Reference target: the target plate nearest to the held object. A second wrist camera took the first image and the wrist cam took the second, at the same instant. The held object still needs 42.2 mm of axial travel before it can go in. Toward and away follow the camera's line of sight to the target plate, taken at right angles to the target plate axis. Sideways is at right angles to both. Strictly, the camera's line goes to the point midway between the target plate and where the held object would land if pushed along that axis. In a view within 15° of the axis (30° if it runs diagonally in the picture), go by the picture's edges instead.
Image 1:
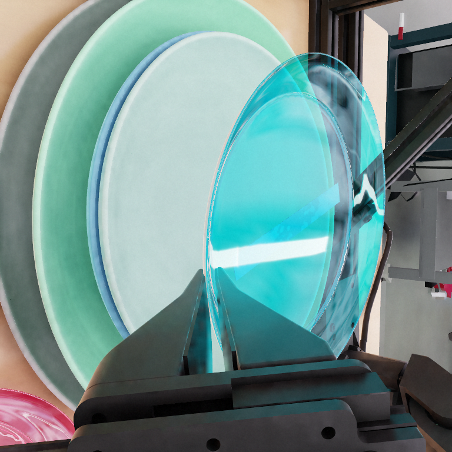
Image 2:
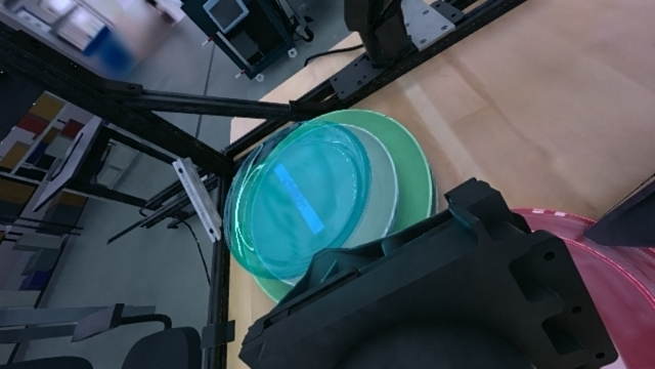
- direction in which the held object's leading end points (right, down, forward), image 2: [0.41, 0.41, 0.81]
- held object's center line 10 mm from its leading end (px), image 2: [291, 190]
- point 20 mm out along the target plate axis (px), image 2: [302, 189]
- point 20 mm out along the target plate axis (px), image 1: [275, 213]
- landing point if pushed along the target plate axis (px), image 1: [226, 222]
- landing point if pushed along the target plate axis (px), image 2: [318, 207]
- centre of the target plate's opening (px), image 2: [312, 195]
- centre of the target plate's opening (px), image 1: [246, 212]
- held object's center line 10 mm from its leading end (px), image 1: [310, 228]
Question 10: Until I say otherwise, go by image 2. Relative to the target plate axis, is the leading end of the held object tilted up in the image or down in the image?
down
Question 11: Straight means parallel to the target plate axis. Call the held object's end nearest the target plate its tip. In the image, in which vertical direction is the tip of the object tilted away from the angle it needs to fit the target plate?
Down
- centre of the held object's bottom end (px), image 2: [296, 194]
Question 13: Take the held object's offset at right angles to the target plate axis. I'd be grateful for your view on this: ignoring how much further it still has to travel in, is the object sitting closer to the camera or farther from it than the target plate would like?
closer
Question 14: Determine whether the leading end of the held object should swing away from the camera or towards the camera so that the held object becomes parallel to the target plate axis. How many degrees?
3° towards
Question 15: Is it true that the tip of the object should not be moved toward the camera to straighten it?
No
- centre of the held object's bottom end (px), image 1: [293, 225]
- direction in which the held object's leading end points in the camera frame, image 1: [-0.77, -0.12, 0.63]
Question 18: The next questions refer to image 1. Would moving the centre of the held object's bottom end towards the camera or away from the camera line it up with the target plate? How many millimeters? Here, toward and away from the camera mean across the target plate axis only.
17.9 mm away
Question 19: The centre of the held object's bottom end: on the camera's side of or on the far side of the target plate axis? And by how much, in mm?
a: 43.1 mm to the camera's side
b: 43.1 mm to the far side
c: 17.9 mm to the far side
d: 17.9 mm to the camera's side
d
